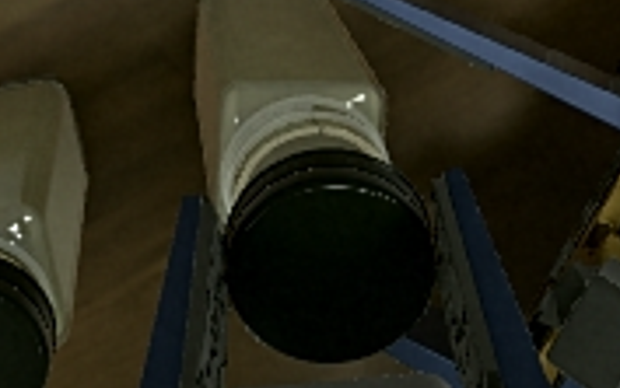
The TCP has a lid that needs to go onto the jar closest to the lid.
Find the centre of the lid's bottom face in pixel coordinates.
(327, 240)
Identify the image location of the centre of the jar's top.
(313, 201)
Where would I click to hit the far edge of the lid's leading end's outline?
(356, 325)
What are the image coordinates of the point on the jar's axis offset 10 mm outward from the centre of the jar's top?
(321, 224)
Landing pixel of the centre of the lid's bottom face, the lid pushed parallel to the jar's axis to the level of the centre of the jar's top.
(313, 198)
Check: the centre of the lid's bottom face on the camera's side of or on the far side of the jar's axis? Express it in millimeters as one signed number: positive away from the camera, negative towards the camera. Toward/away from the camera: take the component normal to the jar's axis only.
-0.7
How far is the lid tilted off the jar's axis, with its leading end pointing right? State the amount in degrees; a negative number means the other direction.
+7
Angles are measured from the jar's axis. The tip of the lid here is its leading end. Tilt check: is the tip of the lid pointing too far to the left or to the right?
right
